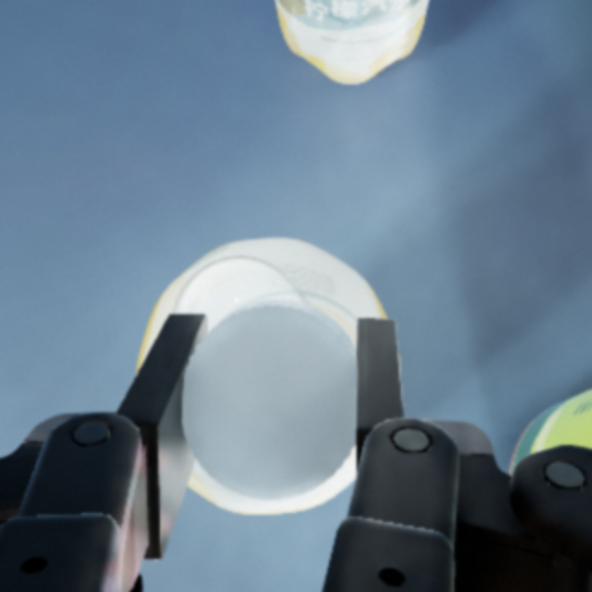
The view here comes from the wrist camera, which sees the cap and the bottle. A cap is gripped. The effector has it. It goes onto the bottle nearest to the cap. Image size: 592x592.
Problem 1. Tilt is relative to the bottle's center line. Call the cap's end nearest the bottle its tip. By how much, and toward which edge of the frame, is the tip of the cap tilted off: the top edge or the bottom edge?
13° toward the top edge
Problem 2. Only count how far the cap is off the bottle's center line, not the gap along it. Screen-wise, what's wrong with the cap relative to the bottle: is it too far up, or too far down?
It's too far down on the screen.
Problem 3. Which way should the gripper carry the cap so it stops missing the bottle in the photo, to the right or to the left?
It should carry it to the left.
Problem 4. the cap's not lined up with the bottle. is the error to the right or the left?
to the right
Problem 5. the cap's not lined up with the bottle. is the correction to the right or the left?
to the left
